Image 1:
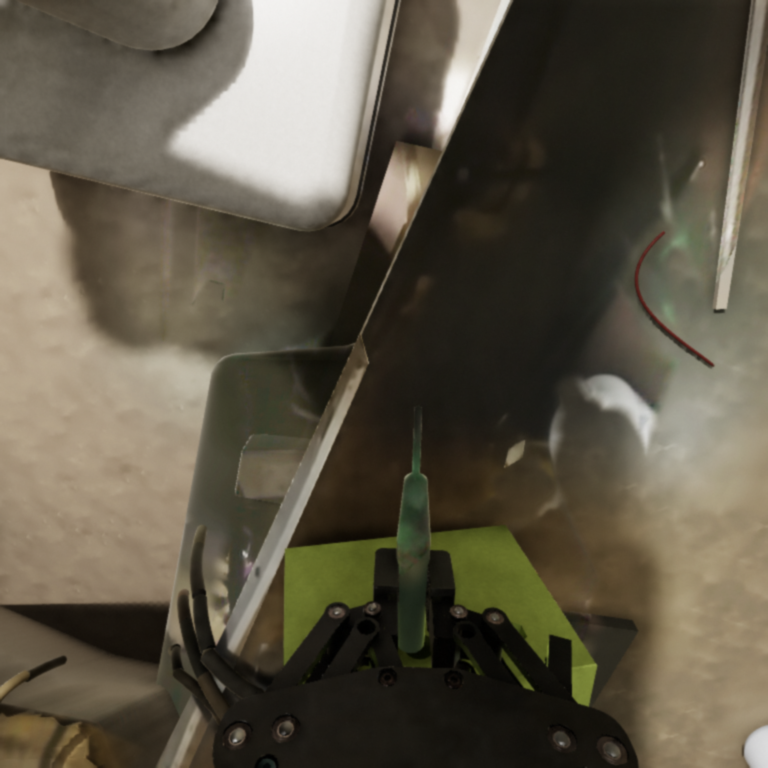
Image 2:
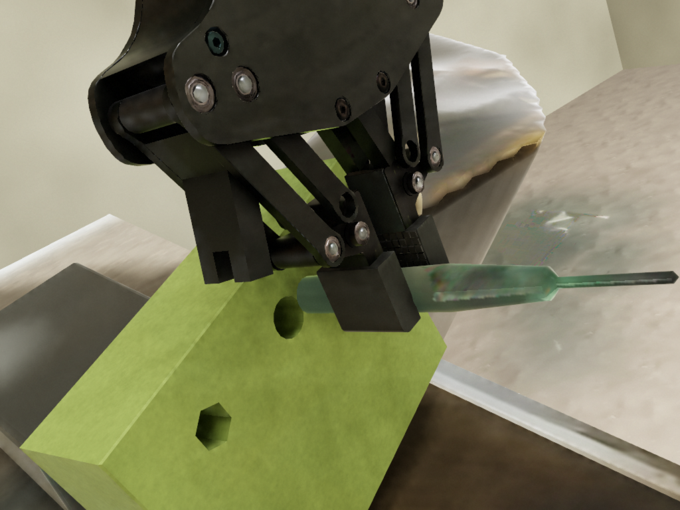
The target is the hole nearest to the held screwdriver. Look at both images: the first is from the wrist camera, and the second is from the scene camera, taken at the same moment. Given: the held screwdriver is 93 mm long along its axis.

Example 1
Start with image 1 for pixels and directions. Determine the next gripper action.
Move the held screwdriver 3.2 mm right and 5.1 mm away from the camera. Then guide it straight in.
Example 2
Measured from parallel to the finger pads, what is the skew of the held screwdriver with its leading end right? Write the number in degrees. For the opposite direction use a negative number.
1
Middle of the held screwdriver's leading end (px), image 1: [410, 643]
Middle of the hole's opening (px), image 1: [418, 645]
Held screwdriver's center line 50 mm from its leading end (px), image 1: [414, 527]
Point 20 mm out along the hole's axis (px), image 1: [420, 603]
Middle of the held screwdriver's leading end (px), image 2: [306, 294]
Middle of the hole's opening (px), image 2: [289, 317]
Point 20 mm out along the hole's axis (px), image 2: [345, 316]
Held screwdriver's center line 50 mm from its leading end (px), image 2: [472, 287]
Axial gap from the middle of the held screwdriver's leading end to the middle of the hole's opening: 6.4 mm
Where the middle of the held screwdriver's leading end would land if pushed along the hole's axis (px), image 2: [289, 295]
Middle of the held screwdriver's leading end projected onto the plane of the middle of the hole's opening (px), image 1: [409, 656]
